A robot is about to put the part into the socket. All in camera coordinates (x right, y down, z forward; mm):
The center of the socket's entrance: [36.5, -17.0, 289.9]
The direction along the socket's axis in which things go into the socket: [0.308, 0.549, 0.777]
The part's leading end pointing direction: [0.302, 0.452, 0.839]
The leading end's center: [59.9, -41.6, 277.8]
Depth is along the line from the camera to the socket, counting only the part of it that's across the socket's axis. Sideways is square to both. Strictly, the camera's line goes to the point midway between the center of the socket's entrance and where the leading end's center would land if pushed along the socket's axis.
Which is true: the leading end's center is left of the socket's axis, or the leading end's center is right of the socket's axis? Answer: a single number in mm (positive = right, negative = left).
+30.9
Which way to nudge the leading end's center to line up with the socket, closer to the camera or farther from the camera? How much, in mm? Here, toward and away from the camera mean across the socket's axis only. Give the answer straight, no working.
Closer, 9.9 mm
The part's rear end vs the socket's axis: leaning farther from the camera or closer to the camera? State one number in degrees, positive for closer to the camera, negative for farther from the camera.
+7
